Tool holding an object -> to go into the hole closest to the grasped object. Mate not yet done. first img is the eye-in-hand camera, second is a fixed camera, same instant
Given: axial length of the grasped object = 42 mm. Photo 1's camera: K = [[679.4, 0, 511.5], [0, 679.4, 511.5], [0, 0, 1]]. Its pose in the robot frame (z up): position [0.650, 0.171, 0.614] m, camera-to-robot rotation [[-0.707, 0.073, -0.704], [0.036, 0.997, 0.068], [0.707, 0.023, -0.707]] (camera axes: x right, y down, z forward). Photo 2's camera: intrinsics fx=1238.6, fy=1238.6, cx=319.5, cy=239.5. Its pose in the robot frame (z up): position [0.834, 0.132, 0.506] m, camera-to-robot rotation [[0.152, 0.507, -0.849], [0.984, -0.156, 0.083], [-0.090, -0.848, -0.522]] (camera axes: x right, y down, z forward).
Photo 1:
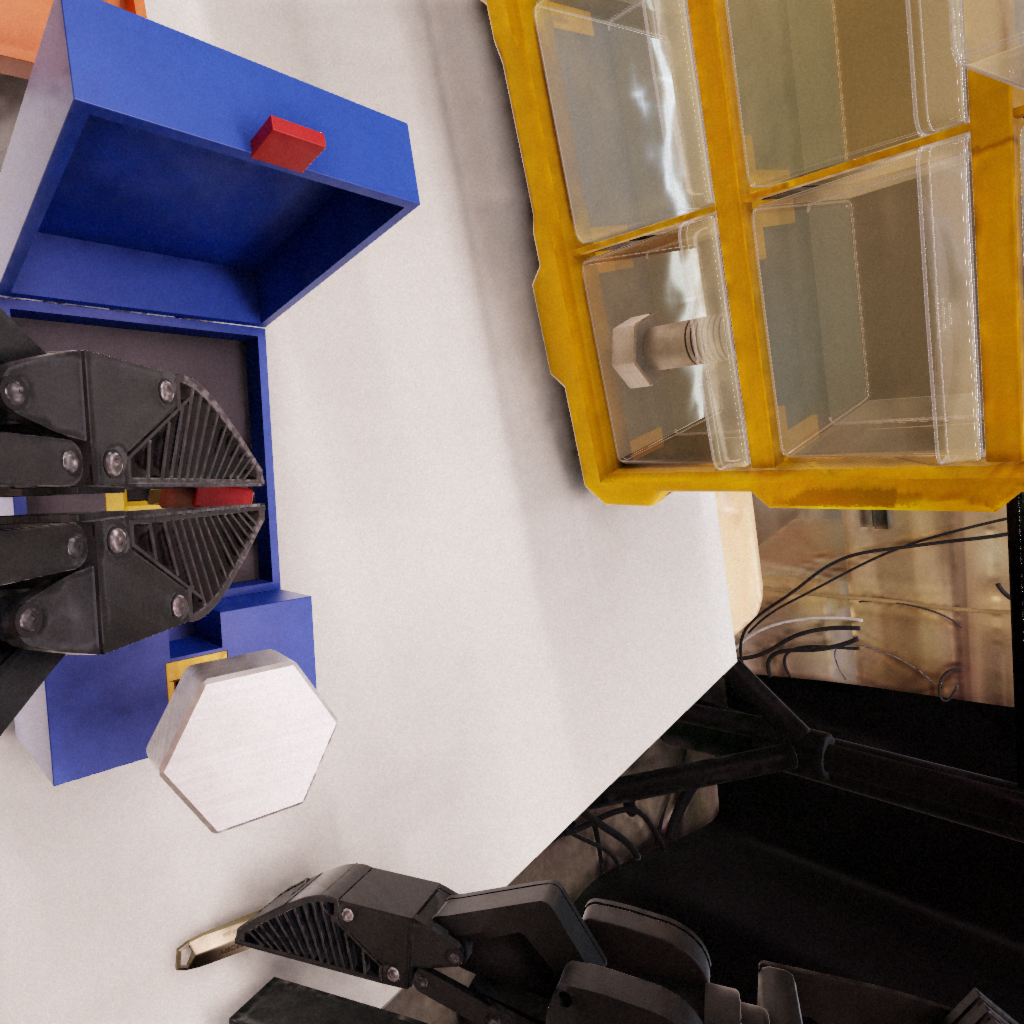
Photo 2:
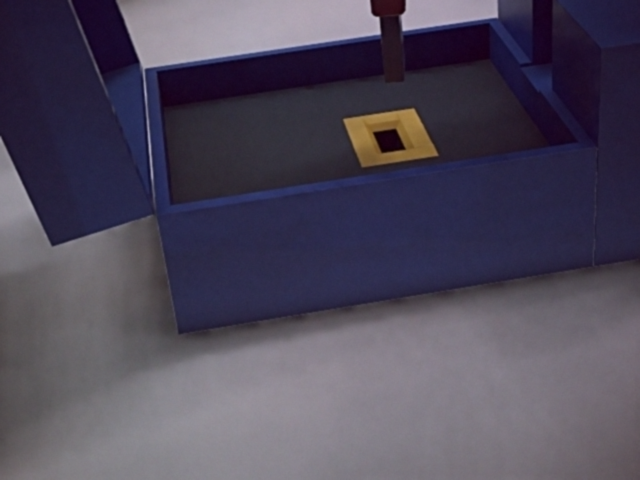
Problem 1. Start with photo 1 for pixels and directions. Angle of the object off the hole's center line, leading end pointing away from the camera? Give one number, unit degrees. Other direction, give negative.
-1
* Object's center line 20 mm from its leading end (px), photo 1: (192, 498)
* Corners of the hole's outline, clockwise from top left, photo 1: (124, 480), (172, 478), (174, 501), (125, 504)
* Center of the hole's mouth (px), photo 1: (149, 491)
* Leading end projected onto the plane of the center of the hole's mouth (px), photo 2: (399, 134)
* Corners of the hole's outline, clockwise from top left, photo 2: (367, 125), (398, 120), (411, 147), (379, 152)
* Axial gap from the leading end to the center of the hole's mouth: 15.8 mm
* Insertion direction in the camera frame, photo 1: [-0.71, -0.02, 0.71]
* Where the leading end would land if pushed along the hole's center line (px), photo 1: (150, 498)
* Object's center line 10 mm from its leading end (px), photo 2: (391, 31)
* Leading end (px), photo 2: (395, 72)

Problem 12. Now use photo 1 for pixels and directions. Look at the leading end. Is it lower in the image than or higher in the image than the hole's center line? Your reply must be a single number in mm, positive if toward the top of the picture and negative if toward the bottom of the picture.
-2.4

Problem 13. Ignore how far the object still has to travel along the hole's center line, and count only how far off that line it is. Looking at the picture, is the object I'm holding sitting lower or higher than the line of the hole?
lower

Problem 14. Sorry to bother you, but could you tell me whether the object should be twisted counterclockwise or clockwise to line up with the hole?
Counterclockwise
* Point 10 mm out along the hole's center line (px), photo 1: (160, 491)

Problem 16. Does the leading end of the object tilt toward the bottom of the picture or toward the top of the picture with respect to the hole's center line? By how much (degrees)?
1° down
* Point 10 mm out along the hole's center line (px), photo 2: (386, 97)
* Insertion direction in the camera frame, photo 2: [0.09, 0.85, 0.52]
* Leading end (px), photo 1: (167, 499)
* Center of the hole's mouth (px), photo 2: (389, 136)

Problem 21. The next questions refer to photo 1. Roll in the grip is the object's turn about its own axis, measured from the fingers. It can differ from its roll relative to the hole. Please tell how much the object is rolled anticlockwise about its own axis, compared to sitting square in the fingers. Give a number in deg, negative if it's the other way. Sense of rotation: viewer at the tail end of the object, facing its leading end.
-12
